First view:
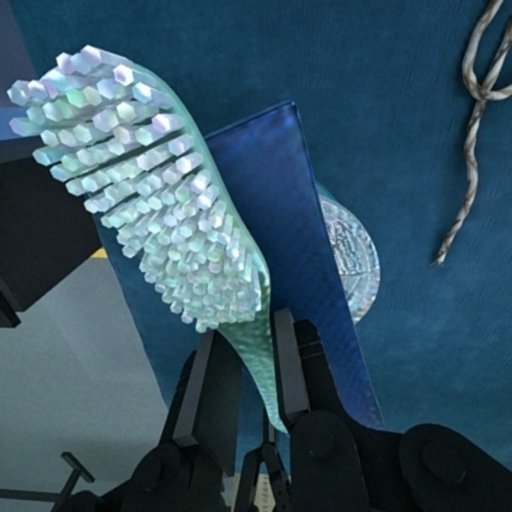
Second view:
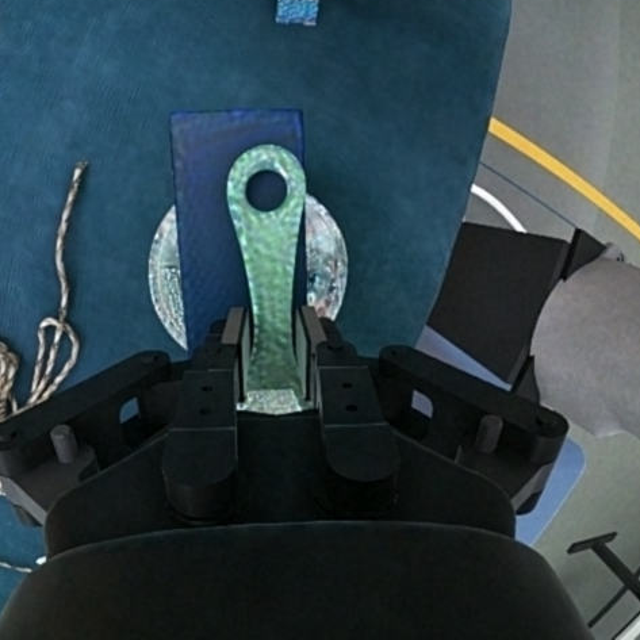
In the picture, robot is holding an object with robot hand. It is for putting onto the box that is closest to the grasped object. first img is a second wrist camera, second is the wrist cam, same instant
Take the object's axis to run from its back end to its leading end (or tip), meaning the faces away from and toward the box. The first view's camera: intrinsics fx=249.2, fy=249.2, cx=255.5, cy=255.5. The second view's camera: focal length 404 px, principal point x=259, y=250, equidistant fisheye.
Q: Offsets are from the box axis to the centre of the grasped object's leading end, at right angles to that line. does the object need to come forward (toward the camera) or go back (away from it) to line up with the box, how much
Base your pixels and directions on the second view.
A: forward, 20.6 mm

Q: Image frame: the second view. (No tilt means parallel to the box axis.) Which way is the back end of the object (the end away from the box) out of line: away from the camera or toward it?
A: Toward it

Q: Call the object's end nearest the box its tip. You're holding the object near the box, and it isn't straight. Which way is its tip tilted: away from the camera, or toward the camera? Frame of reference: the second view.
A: away

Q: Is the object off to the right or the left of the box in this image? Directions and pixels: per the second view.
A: The right
